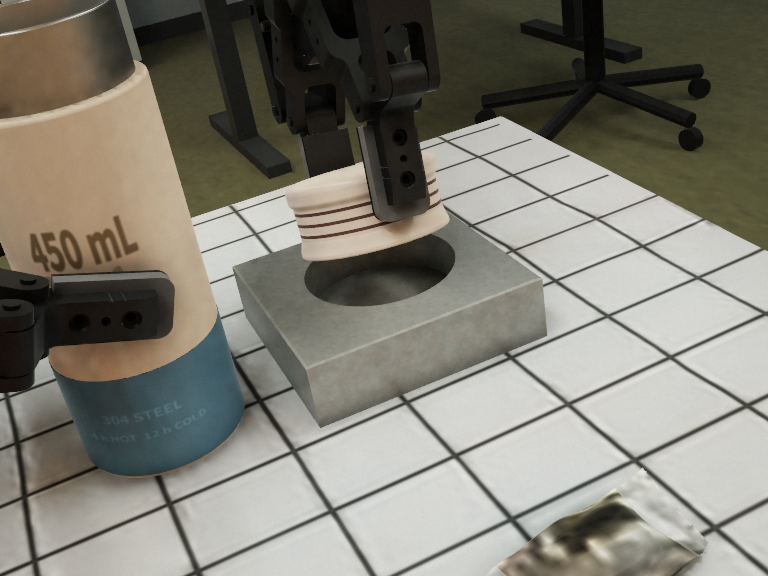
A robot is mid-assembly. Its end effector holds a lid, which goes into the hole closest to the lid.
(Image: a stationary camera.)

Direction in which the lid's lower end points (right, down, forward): [0.25, 0.95, 0.20]
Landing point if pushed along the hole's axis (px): (380, 265)
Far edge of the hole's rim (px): (373, 232)
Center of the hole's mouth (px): (379, 265)
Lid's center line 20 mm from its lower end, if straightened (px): (368, 196)
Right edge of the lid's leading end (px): (449, 219)

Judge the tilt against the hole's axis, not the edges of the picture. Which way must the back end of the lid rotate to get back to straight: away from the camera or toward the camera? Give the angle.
Toward the camera, 18°

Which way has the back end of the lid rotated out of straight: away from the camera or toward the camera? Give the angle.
Away from the camera, 18°
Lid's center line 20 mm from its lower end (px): (364, 193)

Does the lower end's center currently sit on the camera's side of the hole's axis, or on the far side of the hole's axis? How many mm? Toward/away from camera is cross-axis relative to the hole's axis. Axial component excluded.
0.3 mm to the far side

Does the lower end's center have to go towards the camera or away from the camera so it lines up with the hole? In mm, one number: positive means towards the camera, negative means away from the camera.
0.3

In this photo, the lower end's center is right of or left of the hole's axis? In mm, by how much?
0.7 mm right

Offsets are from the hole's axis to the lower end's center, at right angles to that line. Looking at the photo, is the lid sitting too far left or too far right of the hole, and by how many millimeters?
Too far right, 0.7 mm
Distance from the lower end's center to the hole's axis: 0.7 mm
